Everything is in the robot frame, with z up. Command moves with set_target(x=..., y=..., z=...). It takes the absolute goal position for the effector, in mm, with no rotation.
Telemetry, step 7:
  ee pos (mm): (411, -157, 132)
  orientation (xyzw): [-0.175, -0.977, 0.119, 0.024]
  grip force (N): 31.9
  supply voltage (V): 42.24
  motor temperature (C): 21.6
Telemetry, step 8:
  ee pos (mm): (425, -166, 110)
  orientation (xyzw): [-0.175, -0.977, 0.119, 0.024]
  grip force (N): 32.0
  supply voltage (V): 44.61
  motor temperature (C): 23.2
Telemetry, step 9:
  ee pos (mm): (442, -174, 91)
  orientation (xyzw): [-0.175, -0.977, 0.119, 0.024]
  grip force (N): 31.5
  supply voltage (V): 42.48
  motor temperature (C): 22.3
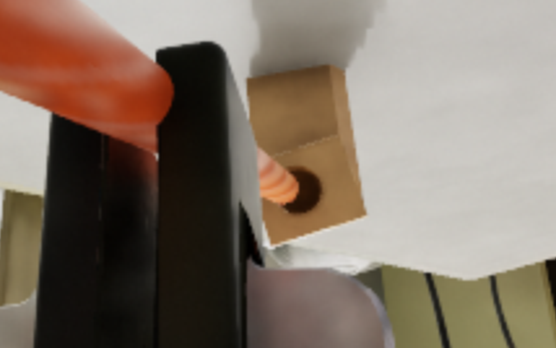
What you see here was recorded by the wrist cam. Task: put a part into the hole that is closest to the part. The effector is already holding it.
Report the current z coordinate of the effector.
91
